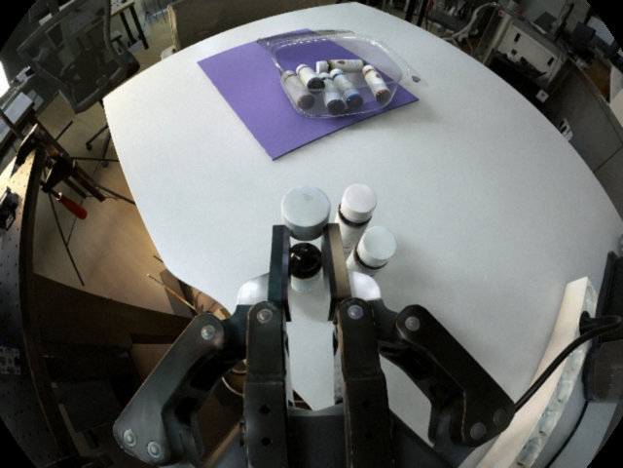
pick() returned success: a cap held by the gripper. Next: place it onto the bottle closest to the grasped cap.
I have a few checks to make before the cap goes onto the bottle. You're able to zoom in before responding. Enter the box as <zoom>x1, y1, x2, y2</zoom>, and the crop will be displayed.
<zoom>220, 180, 340, 300</zoom>
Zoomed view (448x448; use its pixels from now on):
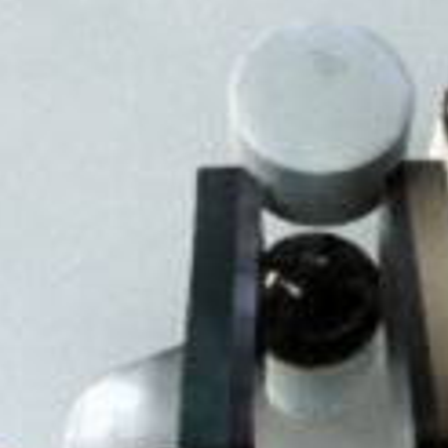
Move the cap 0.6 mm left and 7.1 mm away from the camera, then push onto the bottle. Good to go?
Not yet. That move goes the wrong way. Tilt the cap's top 3.3° toward the camera, pivoting on its bottom. Shift the cap 0.6 mm left and 7.1 mm toward the camera. Then push it straight on.
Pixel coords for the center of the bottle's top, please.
(314, 281)
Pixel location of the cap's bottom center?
(319, 150)
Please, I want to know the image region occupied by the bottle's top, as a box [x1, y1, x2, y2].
[262, 232, 366, 332]
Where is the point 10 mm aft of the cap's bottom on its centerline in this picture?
(320, 108)
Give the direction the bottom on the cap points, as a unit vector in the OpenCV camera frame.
[-0.03, 0.44, 0.90]
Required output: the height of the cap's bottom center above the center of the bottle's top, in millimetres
31.5 mm
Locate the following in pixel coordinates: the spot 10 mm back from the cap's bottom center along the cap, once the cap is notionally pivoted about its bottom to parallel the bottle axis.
(320, 112)
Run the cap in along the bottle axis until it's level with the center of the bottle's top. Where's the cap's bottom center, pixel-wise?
(319, 238)
